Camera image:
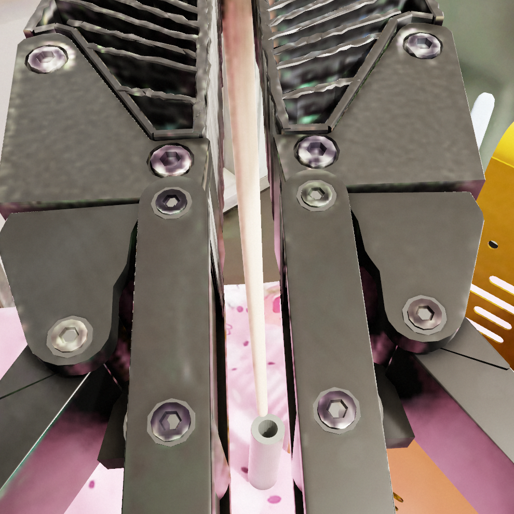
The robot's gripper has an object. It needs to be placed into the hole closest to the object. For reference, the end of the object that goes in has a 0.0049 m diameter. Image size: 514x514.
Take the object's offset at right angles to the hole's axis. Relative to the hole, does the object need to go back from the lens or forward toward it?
Forward toward the lens, 1.9 mm.
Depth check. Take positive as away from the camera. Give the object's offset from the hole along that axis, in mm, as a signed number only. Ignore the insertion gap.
+1.9
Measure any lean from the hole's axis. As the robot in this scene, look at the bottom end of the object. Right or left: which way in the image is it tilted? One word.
right
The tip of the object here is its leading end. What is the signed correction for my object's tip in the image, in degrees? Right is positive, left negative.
-4°
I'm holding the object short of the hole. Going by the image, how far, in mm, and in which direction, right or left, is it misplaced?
3.0 mm, left
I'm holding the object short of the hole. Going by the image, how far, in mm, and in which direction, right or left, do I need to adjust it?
3.0 mm, right
